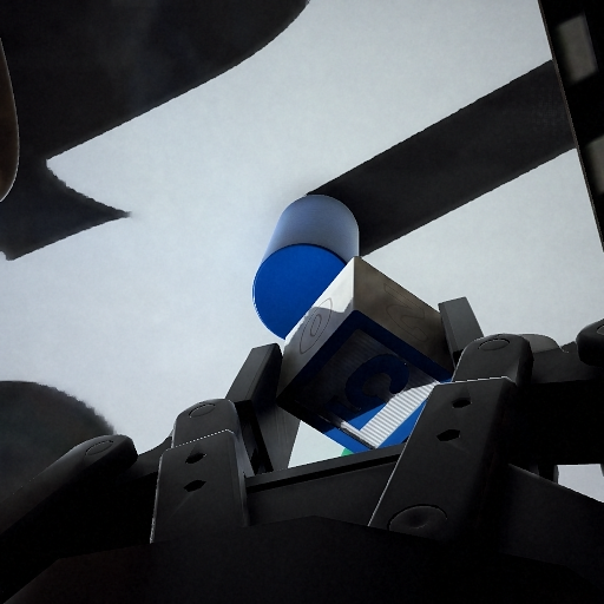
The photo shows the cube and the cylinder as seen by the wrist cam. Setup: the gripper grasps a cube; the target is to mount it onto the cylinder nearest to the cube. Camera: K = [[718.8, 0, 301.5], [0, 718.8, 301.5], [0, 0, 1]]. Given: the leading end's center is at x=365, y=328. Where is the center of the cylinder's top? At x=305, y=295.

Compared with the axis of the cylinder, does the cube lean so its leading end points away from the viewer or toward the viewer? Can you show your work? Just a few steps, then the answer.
Leading end at x=365, y=328
20 mm back along its center line: x=366, y=369
If it were straight, that would be at x=366, y=362
The difference has a component of 7.1 px away from the viewer
At about 3.93 px/mm, that's 7.1 / 3.93 = 1.8 mm
Its back end leans asin(1.8 / 20) = 5° that way, so its leading end points toward the viewer
So: Toward
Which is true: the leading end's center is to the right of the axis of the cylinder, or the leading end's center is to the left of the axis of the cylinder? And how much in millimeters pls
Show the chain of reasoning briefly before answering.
Leading end at x=365, y=328, cylinder at x=305, y=295
Gap along the axis ≈ 15.1 mm
Pushed straight on, it lands at x=364, y=307
Its miss has a component of 60.0 px to the right
Scale that way ≈ 3.64 px/mm
Offset = 60.0 / 3.64 = 16.5 mm
So: 16.5 mm right
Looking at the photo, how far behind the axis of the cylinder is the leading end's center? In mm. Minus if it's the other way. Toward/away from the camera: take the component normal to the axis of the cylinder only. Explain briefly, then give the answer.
Leading end at x=365, y=328, cylinder at x=305, y=295
Gap along the axis ≈ 15.1 mm
Pushed straight on, it lands at x=364, y=307
Its miss has a component of 7.0 px away from the viewer
Scale that way ≈ 3.4 px/mm
Offset = 7.0 / 3.4 = 2.1 mm
So: 2.1
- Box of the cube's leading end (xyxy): [284, 252, 448, 397]
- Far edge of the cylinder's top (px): x=302, y=345
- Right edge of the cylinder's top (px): x=359, y=299
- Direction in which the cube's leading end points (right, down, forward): [0.06, -0.44, 0.90]
